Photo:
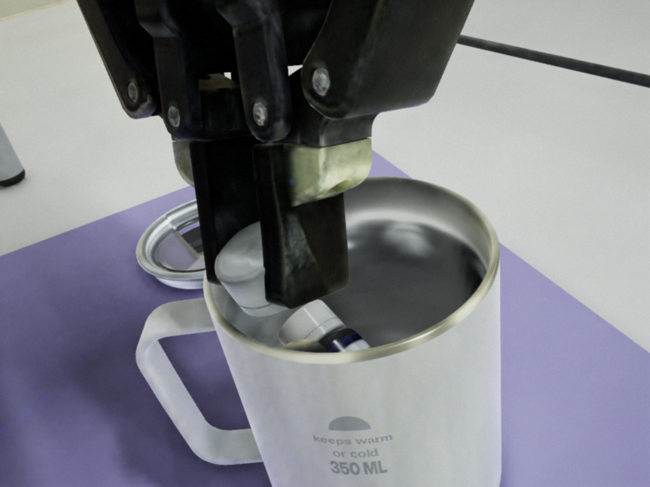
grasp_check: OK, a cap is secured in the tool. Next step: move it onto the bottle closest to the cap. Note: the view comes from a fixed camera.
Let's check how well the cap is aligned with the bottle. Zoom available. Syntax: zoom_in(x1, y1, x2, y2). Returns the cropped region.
zoom_in(200, 210, 400, 410)
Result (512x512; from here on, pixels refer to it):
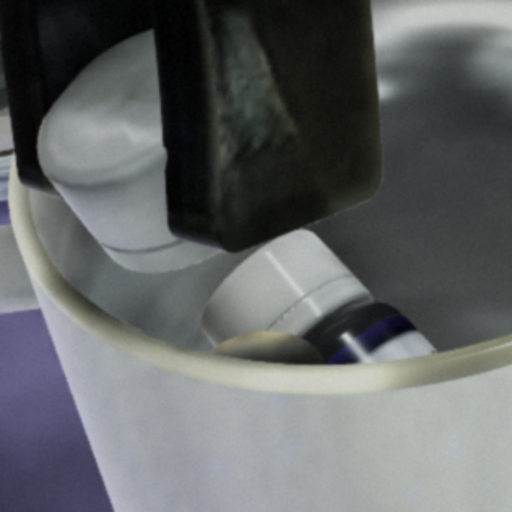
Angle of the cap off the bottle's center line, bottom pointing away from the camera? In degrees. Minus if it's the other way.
1
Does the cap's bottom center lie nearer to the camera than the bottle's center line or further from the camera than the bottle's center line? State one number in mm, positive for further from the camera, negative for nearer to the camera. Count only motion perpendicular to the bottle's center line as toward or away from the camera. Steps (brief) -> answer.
Bottom at (196, 190), bottle at (254, 383)
Gap along the axis ≈ 26.4 mm
Pushed straight on, it lands at (246, 376)
Its miss has a component of 9.3 px further from the camera
Scale that way ≈ 6.48 px/mm
Offset = 9.3 / 6.48 = 1.4 mm
Answer: 1.4
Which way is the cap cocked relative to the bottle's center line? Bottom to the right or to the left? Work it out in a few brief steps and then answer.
Bottom at (196, 190)
10 mm back along its center line: (146, 123)
If it were straight, that would be at (174, 110)
The difference has a component of 31.2 px to the left
At about 10.44 px/mm, that's 31.2 / 10.44 = 3.0 mm
Its rear end leans asin(3.0 / 10) = 17° that way, so its bottom points to the right
Answer: Right
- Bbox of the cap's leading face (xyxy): [104, 111, 292, 274]
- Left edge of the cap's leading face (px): (104, 241)
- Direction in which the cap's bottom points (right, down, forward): [0.44, 0.68, 0.58]
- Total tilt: 17 degrees
